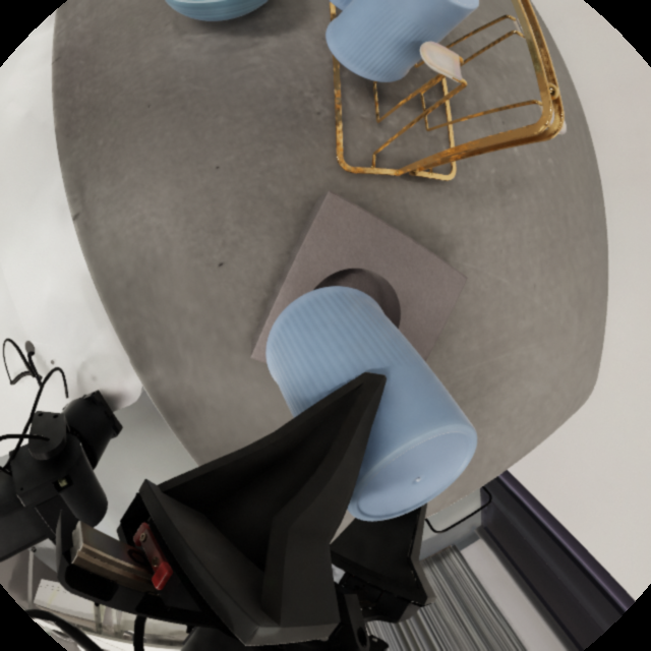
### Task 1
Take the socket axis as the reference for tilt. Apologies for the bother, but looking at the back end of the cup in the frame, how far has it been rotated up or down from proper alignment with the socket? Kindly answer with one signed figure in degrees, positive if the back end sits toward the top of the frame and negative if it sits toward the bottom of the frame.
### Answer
-7°
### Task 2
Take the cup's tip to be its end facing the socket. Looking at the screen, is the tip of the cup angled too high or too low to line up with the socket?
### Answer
Too high
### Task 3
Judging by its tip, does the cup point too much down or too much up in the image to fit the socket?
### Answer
up
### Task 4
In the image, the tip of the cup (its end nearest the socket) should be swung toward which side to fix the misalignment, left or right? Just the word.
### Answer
right
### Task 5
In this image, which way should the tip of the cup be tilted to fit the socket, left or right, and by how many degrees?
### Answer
Right, 4 degrees
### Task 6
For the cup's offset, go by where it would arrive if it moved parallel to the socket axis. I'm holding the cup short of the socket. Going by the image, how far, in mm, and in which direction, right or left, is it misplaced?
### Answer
30.6 mm, left
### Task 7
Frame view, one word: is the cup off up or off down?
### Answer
down
